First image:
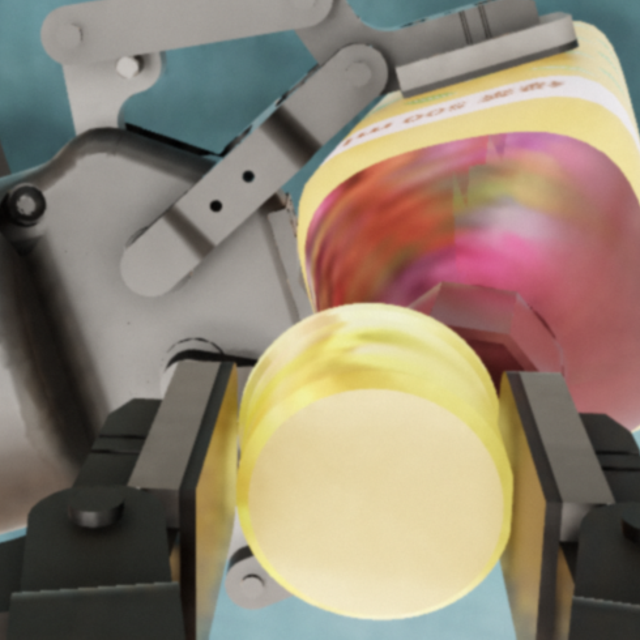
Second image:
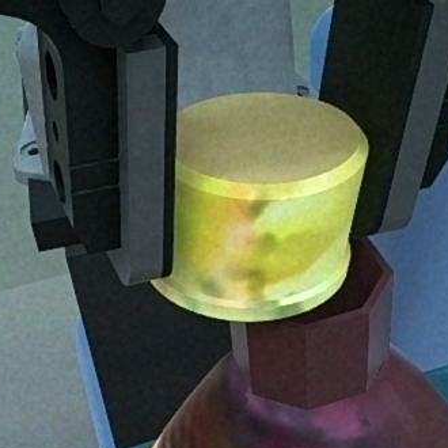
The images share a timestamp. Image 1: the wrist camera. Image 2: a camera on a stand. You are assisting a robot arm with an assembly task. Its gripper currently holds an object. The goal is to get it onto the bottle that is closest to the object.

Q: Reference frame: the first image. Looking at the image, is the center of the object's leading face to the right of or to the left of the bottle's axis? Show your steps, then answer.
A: Leading end at (369, 423), bottle at (455, 420)
Gap along the axis ≈ 6.4 mm
Pushed straight on, it lands at (377, 404)
Its miss has a component of 79.9 px left
Scale that way ≈ 7.62 px/mm
Offset = 79.9 / 7.62 = 10.5 mm
Final answer: left
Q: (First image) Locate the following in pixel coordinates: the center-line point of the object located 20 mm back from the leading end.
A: (370, 493)
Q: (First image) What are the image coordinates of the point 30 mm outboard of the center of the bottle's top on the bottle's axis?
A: (430, 525)
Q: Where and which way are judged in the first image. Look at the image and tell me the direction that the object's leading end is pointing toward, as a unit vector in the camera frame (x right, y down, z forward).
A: [0.02, -0.25, 0.97]
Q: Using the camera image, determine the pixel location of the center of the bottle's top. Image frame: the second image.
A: (306, 273)
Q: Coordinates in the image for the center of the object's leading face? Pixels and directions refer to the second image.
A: (243, 260)
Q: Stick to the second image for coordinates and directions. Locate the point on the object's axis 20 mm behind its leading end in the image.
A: (255, 151)
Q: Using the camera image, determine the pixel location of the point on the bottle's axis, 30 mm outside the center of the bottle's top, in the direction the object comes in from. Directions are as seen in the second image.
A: (303, 116)
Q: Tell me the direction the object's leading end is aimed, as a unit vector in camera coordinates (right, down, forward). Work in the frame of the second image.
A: [0.03, 0.72, 0.70]
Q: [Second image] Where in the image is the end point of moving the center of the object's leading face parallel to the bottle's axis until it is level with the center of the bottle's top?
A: (246, 289)
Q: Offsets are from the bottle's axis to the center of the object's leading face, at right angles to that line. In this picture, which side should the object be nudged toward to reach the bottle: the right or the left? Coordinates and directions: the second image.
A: It should be nudged toward the right.
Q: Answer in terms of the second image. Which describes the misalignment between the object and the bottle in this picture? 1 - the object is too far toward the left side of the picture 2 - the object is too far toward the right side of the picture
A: 1
